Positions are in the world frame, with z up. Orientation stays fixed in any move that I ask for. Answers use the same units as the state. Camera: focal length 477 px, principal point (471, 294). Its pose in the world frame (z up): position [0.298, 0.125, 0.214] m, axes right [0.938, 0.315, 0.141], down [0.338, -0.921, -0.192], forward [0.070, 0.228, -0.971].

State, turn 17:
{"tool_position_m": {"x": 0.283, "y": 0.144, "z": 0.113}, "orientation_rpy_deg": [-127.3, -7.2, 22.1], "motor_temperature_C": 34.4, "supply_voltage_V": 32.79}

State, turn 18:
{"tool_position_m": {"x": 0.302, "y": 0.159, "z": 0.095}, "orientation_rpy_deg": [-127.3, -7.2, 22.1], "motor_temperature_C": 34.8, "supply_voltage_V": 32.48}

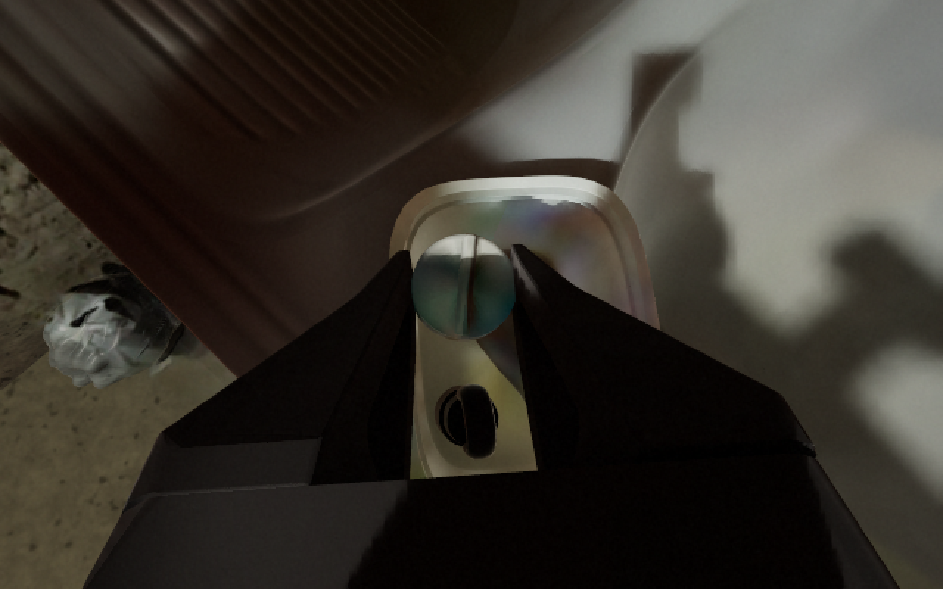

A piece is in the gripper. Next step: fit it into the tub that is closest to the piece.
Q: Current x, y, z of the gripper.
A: {"x": 0.302, "y": 0.159, "z": 0.095}
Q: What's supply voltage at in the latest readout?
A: 32.48 V
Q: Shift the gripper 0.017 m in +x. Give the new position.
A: {"x": 0.319, "y": 0.159, "z": 0.095}
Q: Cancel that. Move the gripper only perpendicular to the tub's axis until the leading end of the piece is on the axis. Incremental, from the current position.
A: {"x": 0.029, "y": -0.002, "z": 0.000}
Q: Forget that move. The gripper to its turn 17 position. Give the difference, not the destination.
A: {"x": -0.019, "y": -0.015, "z": 0.018}
